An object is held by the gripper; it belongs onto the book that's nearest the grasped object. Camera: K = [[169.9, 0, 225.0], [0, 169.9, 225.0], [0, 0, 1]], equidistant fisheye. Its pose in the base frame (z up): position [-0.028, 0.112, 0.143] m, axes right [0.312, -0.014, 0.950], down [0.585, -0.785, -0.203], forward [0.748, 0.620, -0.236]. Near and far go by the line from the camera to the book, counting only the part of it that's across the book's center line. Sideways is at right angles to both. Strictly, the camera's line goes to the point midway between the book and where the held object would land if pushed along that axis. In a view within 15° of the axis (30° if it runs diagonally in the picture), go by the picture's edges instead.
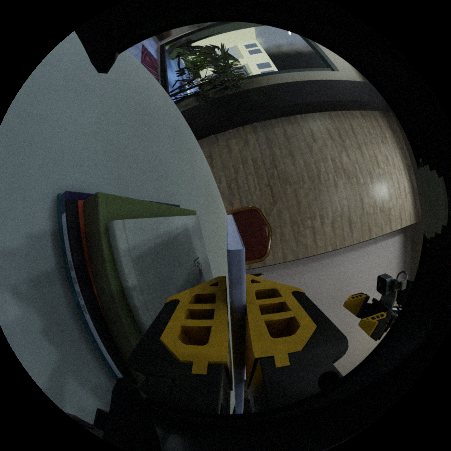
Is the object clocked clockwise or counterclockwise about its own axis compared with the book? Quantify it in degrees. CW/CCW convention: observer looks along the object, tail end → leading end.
Counterclockwise, 6°
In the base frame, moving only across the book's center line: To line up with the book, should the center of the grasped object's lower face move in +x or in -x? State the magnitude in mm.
Can't tell exactly from this view: somewhere between 0.0 mm and 10.0 mm +x. I'd look again from closer, or from another side.
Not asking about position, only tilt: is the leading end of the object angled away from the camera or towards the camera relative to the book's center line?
Towards
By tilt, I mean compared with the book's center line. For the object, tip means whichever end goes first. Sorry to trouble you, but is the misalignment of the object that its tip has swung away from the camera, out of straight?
No
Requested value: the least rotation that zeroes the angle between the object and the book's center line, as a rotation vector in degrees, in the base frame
[1, -16, 0]
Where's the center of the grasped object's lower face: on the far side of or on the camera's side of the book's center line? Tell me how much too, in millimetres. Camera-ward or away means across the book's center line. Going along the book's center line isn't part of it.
Can't tell exactly from this view: somewhere between 10.0 mm to the camera's side and 0.0 mm. A closer look or another angle would help.
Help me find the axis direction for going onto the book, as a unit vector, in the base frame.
[0.00, 0.00, -1.00]
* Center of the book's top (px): [196, 311]
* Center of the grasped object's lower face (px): [232, 329]
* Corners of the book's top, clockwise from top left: [113, 219], [198, 214], [230, 338], [201, 415]
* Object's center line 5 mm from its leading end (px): [237, 329]
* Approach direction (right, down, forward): [-0.95, 0.20, 0.24]
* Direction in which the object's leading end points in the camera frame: [-1.00, 0.05, 0.02]
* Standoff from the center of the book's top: 40.0 mm
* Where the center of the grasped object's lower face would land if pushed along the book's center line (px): [195, 330]
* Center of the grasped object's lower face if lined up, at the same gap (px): [232, 309]
